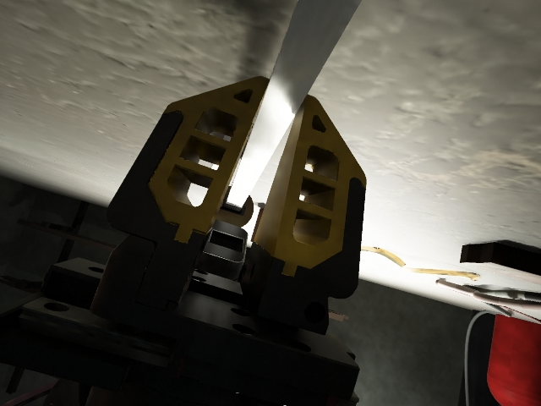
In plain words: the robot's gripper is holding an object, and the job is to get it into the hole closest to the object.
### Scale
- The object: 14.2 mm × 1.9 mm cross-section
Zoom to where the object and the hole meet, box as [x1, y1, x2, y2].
[190, 150, 290, 250]
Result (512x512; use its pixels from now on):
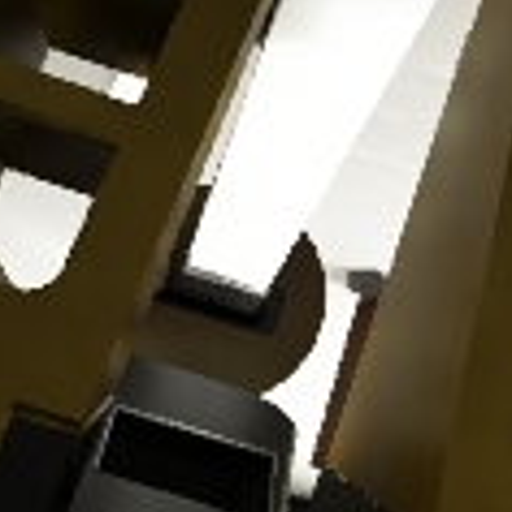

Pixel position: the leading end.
[224, 279]

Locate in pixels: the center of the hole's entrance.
[215, 293]

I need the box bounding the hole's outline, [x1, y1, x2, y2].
[154, 257, 275, 330]

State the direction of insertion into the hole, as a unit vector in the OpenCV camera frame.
[-0.18, 0.14, 0.97]

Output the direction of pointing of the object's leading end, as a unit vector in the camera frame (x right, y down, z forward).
[-0.21, 0.23, 0.95]

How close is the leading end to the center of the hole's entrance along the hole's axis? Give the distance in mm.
Can't tell exactly when looking along the axis: about 0 to 18 mm. A look from the side would help.

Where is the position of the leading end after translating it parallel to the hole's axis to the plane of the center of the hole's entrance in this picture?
[220, 285]

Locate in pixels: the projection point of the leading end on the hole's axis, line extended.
[218, 287]

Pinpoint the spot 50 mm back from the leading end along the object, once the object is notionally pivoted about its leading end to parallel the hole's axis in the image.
[248, 232]

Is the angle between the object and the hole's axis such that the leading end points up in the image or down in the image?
Down

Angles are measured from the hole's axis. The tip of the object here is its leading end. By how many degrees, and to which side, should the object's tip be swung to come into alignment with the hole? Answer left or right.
2 degrees, right

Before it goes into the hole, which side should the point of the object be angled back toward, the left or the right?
It should be angled back toward the right.

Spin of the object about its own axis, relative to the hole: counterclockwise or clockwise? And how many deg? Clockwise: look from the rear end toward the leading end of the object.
Counterclockwise, 1 deg

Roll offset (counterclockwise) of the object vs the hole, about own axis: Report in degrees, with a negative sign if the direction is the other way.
1
